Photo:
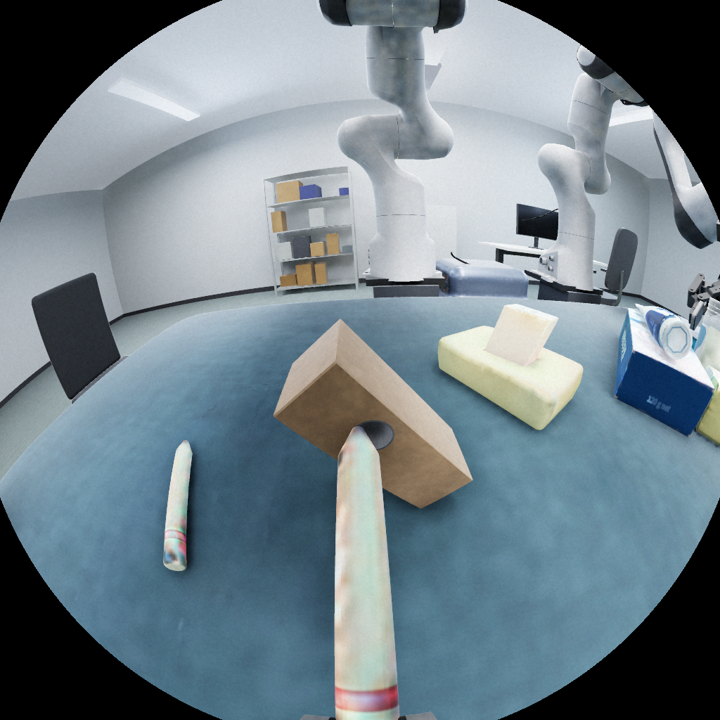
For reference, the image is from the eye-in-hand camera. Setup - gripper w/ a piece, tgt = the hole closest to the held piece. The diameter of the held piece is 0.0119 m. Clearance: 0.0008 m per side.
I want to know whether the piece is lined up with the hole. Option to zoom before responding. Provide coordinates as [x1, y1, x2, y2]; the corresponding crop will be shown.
[280, 340, 480, 540]
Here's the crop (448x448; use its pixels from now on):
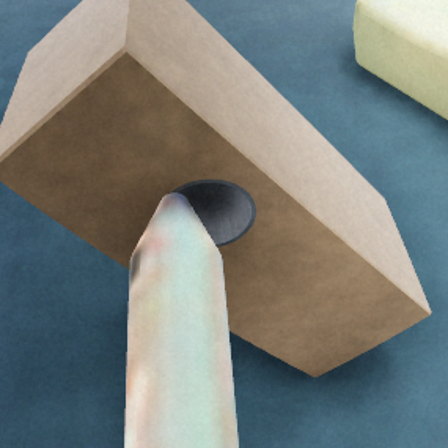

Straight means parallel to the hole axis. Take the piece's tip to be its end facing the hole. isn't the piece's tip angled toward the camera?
yes

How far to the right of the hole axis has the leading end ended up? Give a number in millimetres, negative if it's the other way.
-4.7

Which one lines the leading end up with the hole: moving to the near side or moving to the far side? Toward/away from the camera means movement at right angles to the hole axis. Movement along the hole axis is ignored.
Far side

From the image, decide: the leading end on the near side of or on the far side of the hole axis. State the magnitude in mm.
Near side, 5.9 mm

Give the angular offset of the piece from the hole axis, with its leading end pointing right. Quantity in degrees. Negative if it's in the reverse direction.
1

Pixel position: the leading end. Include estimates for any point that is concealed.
(174, 200)

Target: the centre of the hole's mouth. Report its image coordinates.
(207, 216)

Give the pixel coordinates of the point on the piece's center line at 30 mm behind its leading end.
(180, 395)

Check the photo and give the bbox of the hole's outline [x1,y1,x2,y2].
[162, 182, 251, 245]

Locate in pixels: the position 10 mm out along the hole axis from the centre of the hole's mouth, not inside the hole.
(212, 265)

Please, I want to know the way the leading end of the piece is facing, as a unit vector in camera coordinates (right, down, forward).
[-0.03, -0.55, 0.84]

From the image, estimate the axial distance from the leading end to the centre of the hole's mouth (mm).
2.2 mm

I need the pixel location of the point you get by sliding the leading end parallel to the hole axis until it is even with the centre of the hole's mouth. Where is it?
(174, 189)
